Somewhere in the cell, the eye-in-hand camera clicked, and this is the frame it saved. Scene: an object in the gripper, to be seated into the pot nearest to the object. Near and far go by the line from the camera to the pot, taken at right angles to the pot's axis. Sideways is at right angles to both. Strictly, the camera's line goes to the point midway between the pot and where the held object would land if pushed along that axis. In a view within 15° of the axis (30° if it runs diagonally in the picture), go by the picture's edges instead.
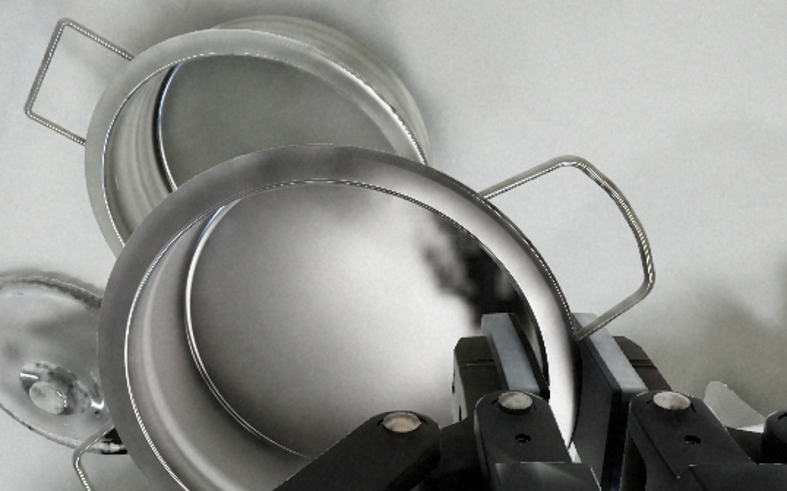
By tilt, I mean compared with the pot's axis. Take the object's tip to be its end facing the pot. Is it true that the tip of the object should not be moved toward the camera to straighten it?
No
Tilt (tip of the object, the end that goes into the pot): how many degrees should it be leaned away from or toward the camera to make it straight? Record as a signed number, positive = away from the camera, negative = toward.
-14°
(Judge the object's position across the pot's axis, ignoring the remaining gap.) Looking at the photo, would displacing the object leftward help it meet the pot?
Yes
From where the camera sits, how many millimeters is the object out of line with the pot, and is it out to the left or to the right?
33.5 mm, to the right
